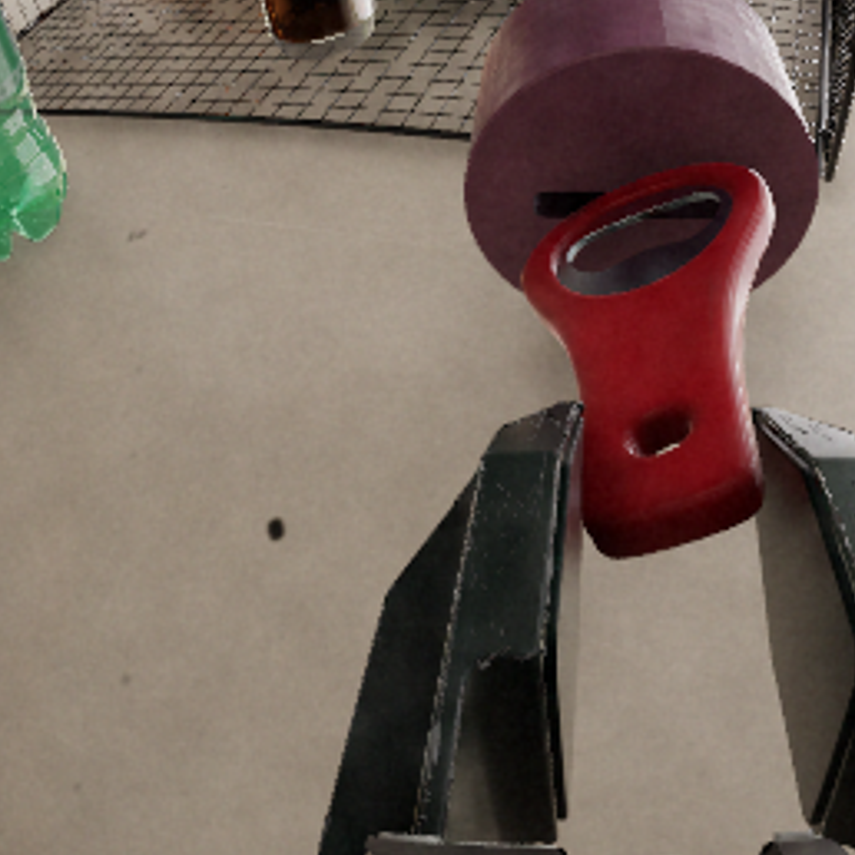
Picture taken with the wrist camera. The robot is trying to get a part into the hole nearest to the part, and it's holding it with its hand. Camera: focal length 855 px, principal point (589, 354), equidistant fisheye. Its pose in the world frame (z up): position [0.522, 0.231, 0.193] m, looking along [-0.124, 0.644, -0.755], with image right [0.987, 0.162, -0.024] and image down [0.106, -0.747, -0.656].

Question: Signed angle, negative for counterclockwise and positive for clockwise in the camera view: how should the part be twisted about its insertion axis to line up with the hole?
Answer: 25°

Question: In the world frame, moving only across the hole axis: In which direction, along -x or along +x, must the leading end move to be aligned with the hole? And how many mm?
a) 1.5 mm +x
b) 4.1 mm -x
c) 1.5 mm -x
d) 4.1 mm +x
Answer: a

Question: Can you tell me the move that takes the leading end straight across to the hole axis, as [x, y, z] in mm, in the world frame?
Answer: [1.5, 0.3, -10.5]

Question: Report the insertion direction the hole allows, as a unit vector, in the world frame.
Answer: [-0.18, 0.98, 0.00]

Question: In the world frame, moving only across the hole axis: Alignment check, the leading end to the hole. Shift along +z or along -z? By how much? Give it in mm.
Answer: -z, 10.5 mm

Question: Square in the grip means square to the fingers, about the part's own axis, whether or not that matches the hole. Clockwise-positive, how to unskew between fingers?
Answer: +22°

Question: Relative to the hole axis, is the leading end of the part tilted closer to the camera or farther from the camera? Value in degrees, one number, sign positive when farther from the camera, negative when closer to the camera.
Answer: 17

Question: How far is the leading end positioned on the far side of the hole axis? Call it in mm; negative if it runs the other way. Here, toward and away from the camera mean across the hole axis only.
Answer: -10.6

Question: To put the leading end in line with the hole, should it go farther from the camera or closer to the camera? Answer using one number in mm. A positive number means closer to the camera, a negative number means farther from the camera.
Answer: -10.6
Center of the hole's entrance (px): (643, 205)
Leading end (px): (639, 189)
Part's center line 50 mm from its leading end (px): (652, 309)
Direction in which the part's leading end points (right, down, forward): [0.01, -0.54, 0.84]
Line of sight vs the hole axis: 39°
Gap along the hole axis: 7.7 mm
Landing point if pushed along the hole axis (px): (637, 166)
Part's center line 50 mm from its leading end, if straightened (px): (657, 380)
